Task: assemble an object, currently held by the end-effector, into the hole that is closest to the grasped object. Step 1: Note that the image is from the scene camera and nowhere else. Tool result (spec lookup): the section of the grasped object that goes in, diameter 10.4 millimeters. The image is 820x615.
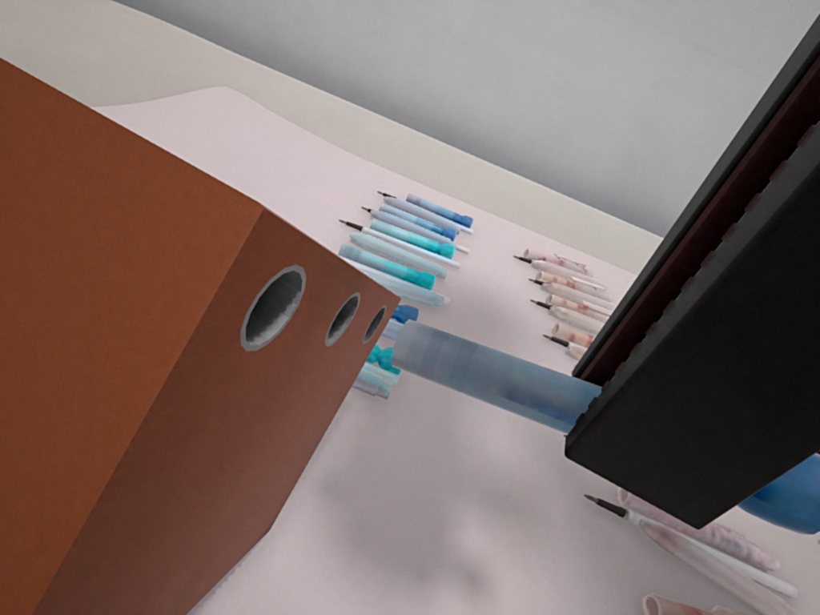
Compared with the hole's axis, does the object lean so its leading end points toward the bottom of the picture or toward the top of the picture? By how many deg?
Down, 10°
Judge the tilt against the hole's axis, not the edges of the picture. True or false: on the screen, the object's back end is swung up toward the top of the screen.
True
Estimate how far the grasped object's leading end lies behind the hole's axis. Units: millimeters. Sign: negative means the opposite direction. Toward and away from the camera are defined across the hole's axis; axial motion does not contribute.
-2
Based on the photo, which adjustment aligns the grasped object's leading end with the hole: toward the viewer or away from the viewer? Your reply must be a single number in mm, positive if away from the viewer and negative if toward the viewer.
+2
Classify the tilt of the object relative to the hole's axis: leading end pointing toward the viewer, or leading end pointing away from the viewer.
Away
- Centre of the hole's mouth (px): (343, 319)
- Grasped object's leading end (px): (402, 342)
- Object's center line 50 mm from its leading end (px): (653, 436)
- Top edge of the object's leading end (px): (411, 319)
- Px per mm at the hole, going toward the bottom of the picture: 4.6
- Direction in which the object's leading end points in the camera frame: [-0.91, -0.31, 0.26]
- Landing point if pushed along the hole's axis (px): (346, 310)
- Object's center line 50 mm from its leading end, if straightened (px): (622, 471)
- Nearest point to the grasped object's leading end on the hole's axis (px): (398, 351)
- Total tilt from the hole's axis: 12°
